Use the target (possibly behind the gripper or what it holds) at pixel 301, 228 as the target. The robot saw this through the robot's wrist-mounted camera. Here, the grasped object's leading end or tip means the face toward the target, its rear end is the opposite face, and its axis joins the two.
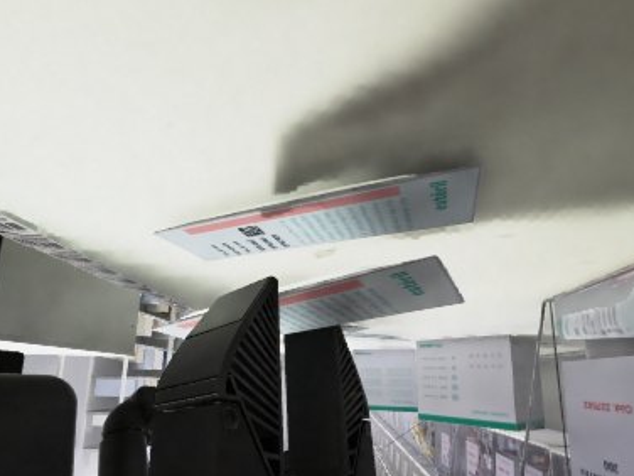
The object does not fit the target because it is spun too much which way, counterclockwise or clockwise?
counterclockwise
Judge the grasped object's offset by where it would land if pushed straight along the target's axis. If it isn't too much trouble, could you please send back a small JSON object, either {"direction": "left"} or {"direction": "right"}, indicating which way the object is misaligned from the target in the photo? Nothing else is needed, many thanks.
{"direction": "left"}
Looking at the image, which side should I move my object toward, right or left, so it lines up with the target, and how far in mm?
Right, 6.1 mm
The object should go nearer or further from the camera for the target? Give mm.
Nearer, 5.0 mm.
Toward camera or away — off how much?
5.0 mm away from the camera.
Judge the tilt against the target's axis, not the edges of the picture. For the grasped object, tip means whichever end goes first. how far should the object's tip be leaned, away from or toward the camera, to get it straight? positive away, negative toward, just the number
-9°
